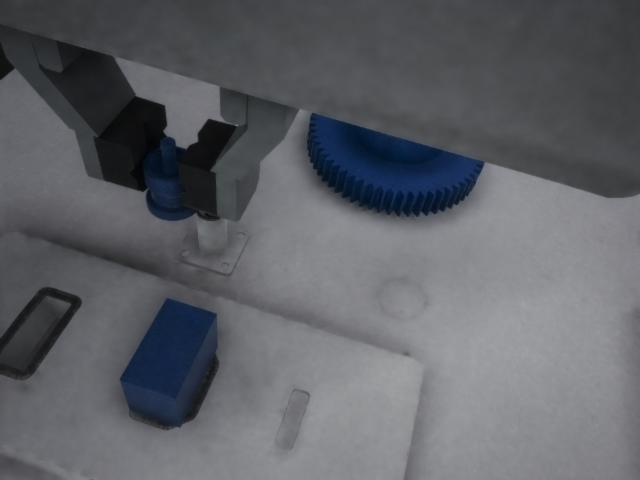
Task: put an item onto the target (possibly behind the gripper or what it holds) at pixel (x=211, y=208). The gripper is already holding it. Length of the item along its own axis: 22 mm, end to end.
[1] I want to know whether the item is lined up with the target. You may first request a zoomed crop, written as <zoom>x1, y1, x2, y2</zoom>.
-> <zoom>110, 120, 270, 280</zoom>
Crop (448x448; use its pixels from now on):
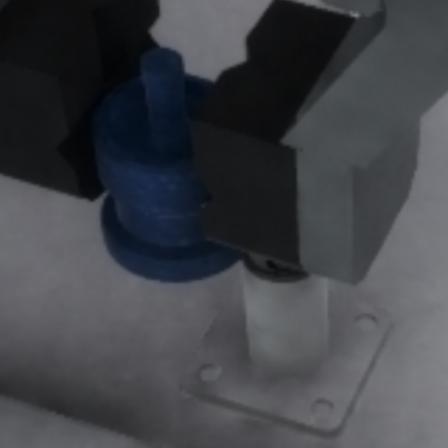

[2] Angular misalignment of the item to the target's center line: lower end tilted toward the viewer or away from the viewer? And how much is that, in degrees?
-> 0°

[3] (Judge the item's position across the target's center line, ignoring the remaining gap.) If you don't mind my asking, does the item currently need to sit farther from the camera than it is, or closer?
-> closer

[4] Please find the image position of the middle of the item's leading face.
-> (180, 231)

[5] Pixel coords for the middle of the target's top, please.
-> (283, 246)

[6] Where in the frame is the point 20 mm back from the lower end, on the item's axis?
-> (162, 75)

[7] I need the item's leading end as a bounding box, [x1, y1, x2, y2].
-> [103, 180, 255, 286]

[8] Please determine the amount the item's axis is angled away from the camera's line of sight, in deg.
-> 43°

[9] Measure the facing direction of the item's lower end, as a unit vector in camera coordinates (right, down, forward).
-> [-0.12, 0.63, 0.76]

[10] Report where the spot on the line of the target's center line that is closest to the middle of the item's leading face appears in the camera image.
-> (283, 245)

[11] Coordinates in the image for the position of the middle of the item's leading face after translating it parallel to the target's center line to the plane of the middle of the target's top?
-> (180, 232)
